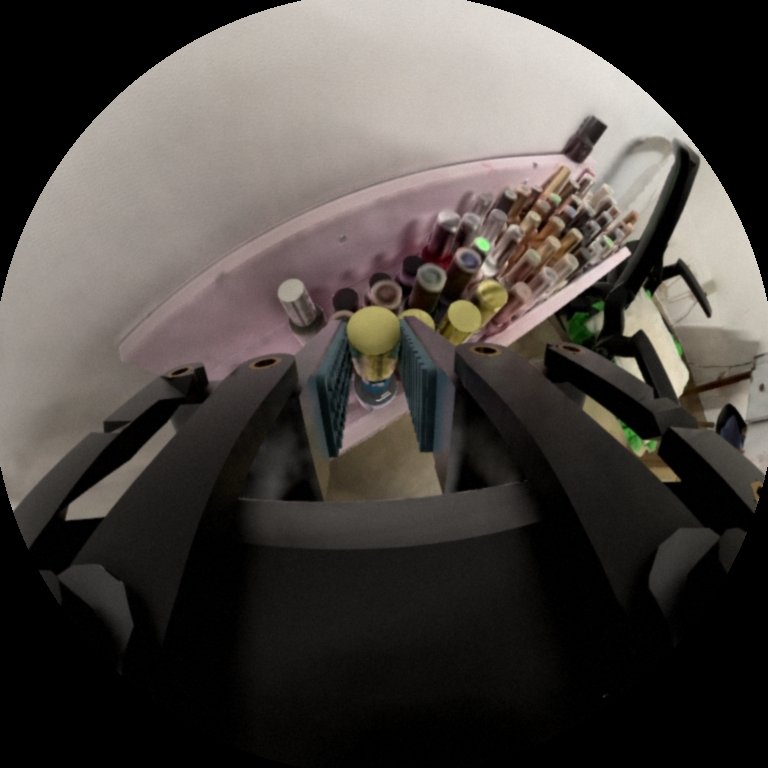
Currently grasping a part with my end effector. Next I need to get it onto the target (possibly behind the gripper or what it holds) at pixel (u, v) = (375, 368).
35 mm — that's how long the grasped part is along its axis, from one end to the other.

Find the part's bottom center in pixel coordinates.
[374, 360]
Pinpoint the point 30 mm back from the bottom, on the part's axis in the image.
[374, 334]
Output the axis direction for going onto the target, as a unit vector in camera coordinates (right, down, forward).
[-0.04, 0.19, 0.98]
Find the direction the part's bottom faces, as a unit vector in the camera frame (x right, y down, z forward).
[-0.02, 0.25, 0.97]
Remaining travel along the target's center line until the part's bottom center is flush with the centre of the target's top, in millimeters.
Can't tell exactly from nearly end-on: roughly 0 to 11 mm. A side view would help.
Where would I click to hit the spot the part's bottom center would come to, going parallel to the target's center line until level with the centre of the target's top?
[374, 363]
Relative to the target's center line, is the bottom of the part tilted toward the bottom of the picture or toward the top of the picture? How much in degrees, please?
down, 4 degrees
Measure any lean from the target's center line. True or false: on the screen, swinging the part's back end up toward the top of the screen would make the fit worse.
True
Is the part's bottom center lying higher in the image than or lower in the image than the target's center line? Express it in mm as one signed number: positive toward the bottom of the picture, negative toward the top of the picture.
-2.7
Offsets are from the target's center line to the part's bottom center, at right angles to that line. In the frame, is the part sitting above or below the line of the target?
Above
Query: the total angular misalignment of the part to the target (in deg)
4 degrees
